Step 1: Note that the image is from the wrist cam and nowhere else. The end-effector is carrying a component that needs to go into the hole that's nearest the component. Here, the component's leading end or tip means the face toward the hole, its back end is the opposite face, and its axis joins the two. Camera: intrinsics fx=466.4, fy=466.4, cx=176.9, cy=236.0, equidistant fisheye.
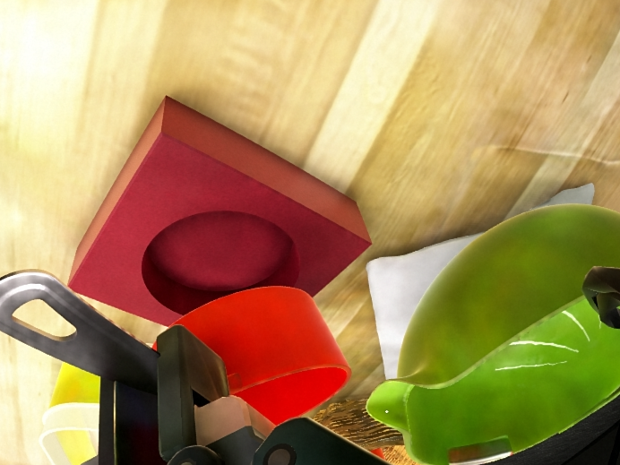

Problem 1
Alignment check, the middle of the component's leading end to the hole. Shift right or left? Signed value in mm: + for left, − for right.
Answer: 3.9

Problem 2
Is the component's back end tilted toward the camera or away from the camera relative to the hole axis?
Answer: Away

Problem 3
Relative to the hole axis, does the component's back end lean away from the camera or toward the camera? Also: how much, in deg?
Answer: 10.5° away

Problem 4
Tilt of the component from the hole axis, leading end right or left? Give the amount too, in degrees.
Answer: 16.1° left

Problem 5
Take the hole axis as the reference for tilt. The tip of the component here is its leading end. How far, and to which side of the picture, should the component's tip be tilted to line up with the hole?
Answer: 16.1° to the right

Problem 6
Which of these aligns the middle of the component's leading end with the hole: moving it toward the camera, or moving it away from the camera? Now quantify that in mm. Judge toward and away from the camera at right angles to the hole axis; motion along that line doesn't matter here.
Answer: 1.2 mm away
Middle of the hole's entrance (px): (221, 272)
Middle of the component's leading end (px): (232, 335)
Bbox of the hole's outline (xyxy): [141, 210, 300, 321]
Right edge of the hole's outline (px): (300, 268)
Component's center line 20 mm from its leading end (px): (249, 379)
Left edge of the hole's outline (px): (142, 276)
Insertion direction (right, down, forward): [0.04, -0.67, 0.74]
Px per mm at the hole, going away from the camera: 1.5
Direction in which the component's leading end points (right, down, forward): [-0.26, -0.75, 0.61]
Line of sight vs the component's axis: 66.2°
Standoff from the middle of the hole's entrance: 36.3 mm
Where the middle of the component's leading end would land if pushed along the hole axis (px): (229, 270)
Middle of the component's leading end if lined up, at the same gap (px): (223, 337)
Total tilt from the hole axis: 19.1°
